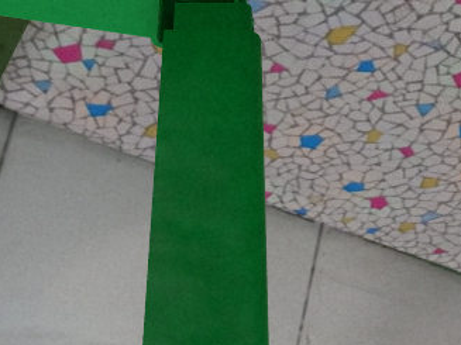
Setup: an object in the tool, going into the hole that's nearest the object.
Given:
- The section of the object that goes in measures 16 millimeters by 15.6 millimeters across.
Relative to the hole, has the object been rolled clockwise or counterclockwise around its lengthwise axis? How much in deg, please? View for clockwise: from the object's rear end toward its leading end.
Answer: counterclockwise, 8°

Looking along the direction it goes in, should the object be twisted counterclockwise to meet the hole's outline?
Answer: No.

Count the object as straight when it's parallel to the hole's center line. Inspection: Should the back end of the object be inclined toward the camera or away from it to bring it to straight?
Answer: The back end should be inclined 10° away from the camera.

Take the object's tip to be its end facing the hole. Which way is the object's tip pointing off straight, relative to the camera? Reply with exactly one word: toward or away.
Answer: away

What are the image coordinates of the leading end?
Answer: x=214, y=34

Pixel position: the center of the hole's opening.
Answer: x=197, y=21

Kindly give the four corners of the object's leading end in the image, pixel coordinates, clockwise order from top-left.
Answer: x=175, y=2, x=252, y=2, x=251, y=64, x=178, y=64

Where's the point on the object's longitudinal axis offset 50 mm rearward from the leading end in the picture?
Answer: x=211, y=210

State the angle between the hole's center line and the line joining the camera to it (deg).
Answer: 46°

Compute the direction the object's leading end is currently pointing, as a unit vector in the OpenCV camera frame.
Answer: [-0.01, -0.81, 0.58]

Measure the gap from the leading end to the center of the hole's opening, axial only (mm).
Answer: 3.1 mm

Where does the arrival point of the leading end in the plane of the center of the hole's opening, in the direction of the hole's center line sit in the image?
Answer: x=215, y=23
